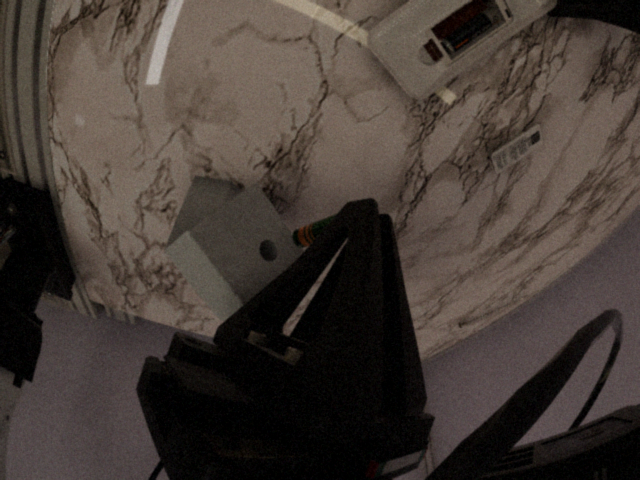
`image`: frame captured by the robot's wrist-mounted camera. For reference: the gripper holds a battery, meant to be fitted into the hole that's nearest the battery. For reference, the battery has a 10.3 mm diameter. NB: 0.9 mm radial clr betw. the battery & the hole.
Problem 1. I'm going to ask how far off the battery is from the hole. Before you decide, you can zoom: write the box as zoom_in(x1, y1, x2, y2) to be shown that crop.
zoom_in(240, 190, 350, 300)
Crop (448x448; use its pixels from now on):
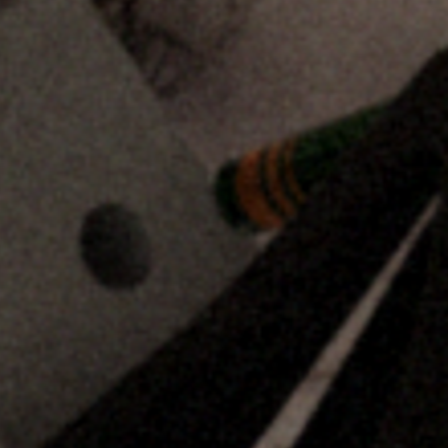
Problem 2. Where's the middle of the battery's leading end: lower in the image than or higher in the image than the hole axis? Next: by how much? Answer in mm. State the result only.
0.3 mm higher
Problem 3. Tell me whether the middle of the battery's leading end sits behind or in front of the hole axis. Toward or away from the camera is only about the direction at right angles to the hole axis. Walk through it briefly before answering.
Leading end at (238, 199), hole at (116, 247)
Gap along the axis ≈ 18.0 mm
Pushed straight in, it lands at (152, 231)
Its miss has a component of 38.7 px away from the viewer
Scale that way ≈ 5.75 px/mm
Offset = 38.7 / 5.75 = 6.7 mm
Answer: Behind
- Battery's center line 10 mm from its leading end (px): (294, 179)
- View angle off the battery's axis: 45 deg
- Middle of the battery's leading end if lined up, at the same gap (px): (201, 215)
